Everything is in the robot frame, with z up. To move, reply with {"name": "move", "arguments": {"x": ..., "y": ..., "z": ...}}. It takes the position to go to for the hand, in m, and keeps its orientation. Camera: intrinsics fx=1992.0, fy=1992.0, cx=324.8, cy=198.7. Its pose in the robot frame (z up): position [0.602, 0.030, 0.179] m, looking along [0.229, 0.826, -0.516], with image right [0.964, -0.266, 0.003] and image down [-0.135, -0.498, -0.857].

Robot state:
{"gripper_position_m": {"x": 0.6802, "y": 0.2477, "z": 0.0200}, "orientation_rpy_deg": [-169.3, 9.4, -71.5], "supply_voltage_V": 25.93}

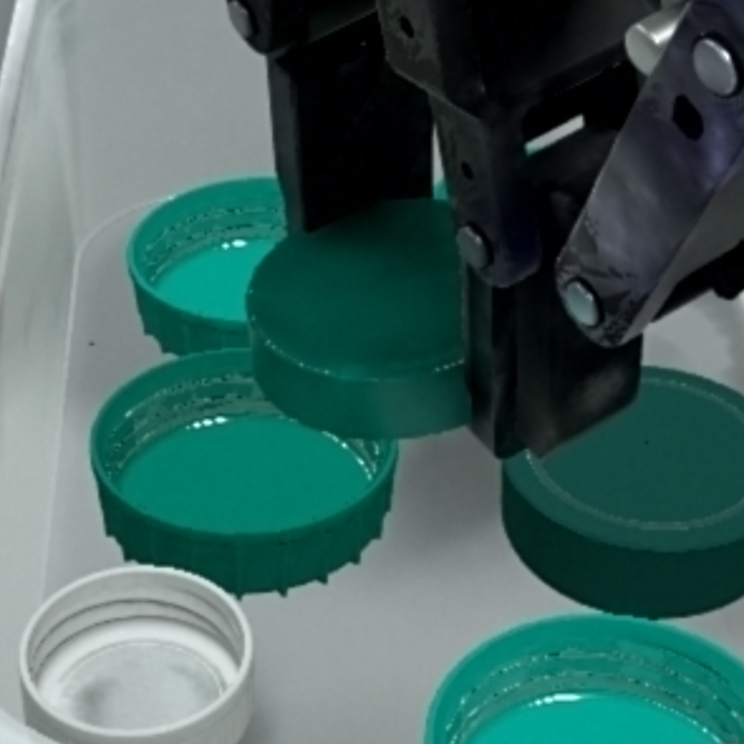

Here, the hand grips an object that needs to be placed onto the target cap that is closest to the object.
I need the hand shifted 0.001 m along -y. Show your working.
Now at {"x": 0.6802, "y": 0.2477, "z": 0.0200}
Move by {"x": 0.0000, "y": -0.0010, "z": 0.0000}
x: 0.6802 + 0.0000 = 0.6802
y: 0.2477 - 0.0010 = 0.2467
z: 0.0200 + 0.0000 = 0.0200
Answer: {"name": "move", "arguments": {"x": 0.6802, "y": 0.2467, "z": 0.0200}}
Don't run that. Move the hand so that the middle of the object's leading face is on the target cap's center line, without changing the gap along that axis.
{"name": "move", "arguments": {"x": 0.6558, "y": 0.2389, "z": 0.0200}}
